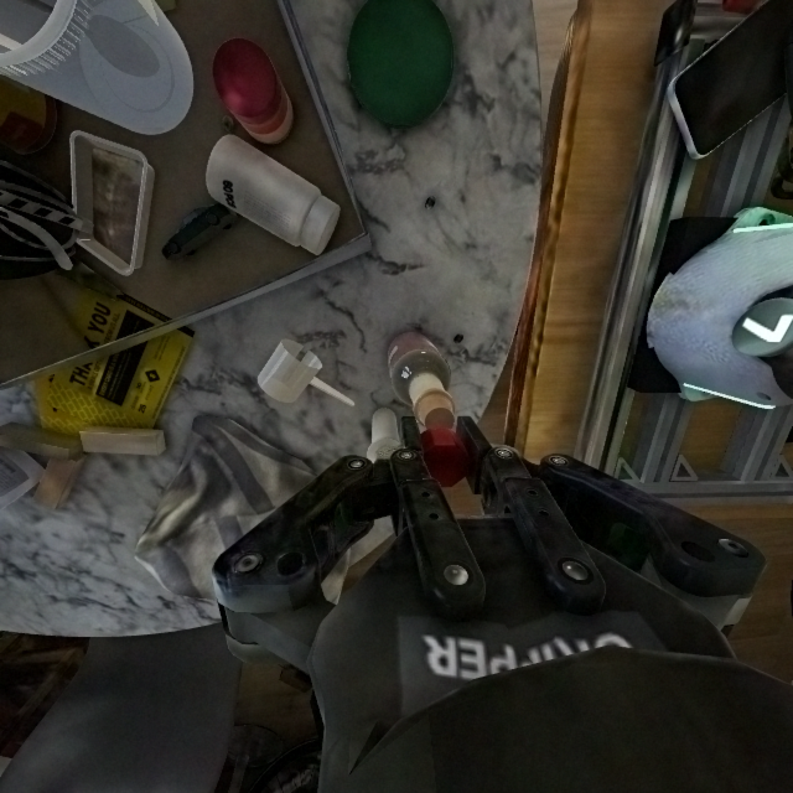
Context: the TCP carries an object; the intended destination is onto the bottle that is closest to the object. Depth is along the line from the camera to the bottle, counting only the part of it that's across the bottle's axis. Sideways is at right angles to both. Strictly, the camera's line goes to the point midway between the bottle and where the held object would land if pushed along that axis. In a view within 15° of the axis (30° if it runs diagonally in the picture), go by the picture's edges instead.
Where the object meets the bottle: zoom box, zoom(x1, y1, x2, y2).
zoom(370, 360, 500, 490)
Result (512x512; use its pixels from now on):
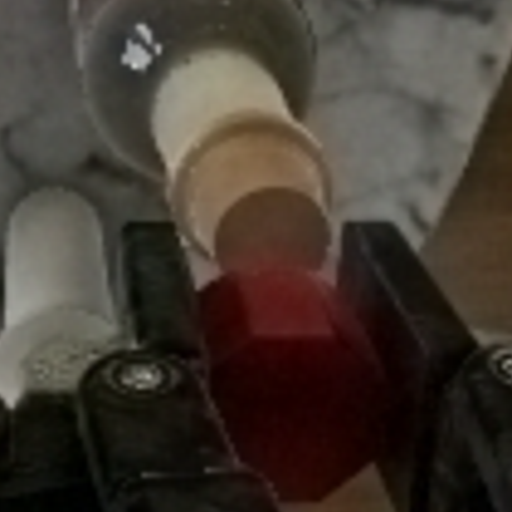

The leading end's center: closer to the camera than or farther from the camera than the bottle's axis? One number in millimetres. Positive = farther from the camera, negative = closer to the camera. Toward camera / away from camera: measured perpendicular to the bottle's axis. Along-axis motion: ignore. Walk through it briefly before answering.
Leading end at x=263, y=349, bottle at x=271, y=242
Gap along the axis ≈ 34.4 mm
Pushed straight on, it lands at x=222, y=234
Its miss has a component of 25.3 px closer to the camera
Scale that way ≈ 6.19 px/mm
Offset = 25.3 / 6.19 = 4.1 mm
Answer: -4.1

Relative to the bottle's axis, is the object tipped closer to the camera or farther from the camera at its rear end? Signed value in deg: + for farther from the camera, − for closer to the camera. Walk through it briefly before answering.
If it were straight, the object would be seen about 30° from end-on
It's seen about 35° from end-on
Its rear end leans 35 - 30 = 5° farther from the camera, so its leading end points closer to the camera
Answer: 5

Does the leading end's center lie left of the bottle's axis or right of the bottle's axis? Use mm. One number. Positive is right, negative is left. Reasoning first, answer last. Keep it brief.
Leading end at x=263, y=349, bottle at x=271, y=242
Gap along the axis ≈ 34.4 mm
Pushed straight on, it lands at x=222, y=234
Its miss has a component of 42.7 px left
Scale that way ≈ 6.8 px/mm
Offset = 42.7 / 6.8 = 6.3 mm
Answer: -6.3

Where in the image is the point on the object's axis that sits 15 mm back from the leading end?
x=286, y=424

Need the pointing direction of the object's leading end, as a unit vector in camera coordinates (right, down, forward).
[-0.06, -0.42, 0.91]

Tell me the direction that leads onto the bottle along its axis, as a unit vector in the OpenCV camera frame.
[-0.06, -0.34, 0.94]

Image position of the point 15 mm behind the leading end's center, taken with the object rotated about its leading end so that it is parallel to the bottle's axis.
x=286, y=414
